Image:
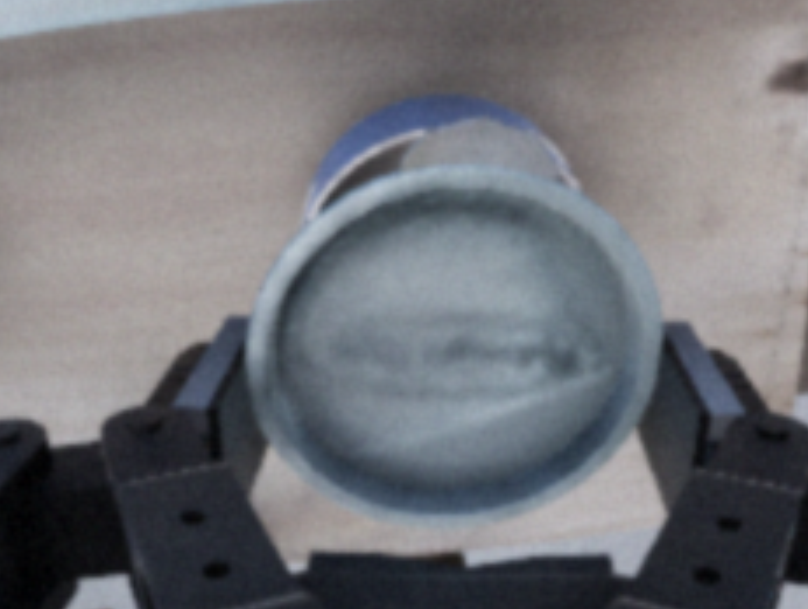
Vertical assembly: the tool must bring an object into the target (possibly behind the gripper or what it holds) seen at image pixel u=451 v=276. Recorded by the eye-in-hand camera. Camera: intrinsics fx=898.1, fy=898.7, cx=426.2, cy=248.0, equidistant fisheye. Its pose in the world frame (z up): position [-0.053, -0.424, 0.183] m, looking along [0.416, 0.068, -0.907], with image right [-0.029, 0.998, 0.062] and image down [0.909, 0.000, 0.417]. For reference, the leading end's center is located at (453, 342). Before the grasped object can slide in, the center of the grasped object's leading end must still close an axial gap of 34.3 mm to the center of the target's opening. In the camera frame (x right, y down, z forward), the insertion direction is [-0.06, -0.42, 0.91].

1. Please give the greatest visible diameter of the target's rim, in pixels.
298
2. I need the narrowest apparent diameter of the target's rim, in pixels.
264
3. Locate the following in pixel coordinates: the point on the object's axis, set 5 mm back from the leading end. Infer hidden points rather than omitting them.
(456, 358)
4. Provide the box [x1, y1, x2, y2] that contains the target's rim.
[303, 134, 598, 398]
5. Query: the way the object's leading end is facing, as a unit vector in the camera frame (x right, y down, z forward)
[-0.08, -0.40, 0.91]
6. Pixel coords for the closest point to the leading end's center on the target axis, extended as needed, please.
(469, 368)
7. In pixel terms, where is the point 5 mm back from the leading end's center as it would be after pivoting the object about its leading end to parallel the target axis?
(456, 359)
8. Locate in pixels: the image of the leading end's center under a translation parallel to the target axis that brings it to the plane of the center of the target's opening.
(438, 253)
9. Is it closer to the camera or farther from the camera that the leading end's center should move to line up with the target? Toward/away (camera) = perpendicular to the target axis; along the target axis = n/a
farther
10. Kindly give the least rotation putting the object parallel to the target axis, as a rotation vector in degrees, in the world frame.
[1, 1, 0]
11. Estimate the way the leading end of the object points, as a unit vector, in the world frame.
[0.02, -0.02, -1.00]
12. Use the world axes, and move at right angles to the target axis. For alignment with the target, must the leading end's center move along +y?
yes
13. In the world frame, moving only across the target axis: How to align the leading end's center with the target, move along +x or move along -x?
+x
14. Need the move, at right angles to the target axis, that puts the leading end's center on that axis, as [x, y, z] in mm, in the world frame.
[5.0, 2.9, 0.0]
